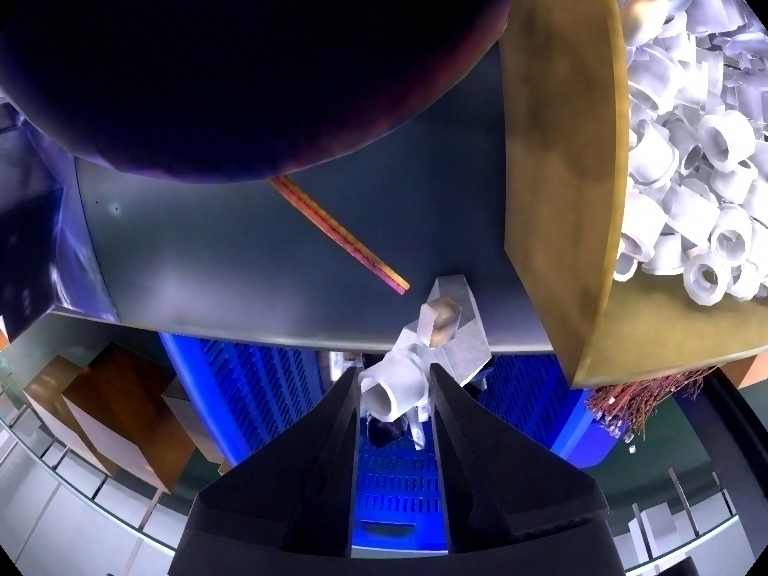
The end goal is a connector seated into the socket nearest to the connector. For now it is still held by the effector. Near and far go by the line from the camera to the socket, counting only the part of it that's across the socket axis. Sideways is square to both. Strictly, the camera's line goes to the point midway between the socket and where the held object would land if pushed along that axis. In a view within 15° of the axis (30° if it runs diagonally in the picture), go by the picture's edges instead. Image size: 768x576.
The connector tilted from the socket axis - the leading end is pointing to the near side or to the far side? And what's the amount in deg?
Far side, 5 degrees
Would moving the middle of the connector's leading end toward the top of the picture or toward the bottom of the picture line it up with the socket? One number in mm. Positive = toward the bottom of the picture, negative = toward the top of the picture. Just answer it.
0.3
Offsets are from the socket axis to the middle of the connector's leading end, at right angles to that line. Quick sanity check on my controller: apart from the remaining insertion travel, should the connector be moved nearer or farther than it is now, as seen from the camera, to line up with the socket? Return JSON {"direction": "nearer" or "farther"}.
{"direction": "farther"}
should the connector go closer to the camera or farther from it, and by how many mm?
farther from the camera, 12.9 mm
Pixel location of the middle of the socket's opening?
(421, 368)
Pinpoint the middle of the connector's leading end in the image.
(408, 376)
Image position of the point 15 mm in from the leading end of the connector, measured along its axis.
(380, 394)
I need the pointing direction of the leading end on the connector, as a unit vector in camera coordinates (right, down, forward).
[0.70, -0.25, 0.67]
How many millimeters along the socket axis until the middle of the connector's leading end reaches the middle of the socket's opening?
17.0 mm
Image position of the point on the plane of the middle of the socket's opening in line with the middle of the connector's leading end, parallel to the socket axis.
(436, 357)
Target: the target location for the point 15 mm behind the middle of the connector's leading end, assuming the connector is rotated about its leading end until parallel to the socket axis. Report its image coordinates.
(378, 395)
